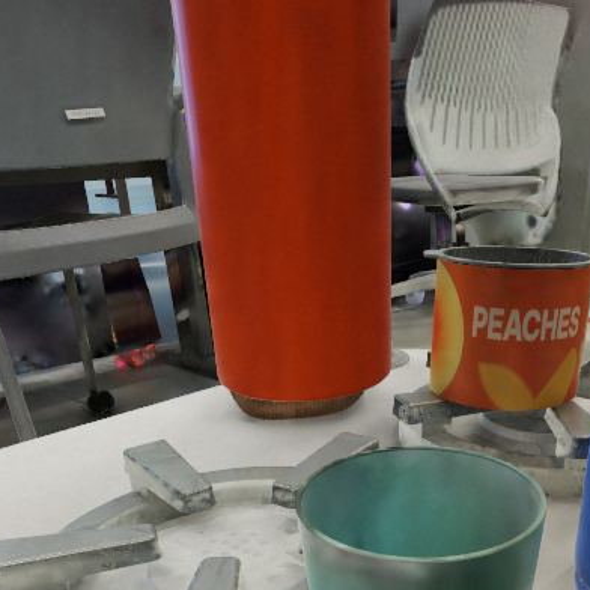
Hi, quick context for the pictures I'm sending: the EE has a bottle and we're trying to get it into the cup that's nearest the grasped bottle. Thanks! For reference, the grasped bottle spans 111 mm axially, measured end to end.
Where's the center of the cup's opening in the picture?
(418, 494)
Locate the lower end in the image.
(305, 372)
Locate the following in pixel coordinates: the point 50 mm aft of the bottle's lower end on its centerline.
(286, 84)
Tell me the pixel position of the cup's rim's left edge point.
(300, 498)
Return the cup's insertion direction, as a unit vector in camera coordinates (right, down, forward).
[0.04, 0.90, 0.44]
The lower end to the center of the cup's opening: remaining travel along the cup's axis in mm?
19.6 mm
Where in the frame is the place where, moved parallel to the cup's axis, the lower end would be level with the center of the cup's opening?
(311, 463)
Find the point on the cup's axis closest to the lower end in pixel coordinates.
(419, 395)
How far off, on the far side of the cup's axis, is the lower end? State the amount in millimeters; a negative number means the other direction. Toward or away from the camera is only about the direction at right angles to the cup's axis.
15.9
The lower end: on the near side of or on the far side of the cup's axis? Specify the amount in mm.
far side, 15.9 mm
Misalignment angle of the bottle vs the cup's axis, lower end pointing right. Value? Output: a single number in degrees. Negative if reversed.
0
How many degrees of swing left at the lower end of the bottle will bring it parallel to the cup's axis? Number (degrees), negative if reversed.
0
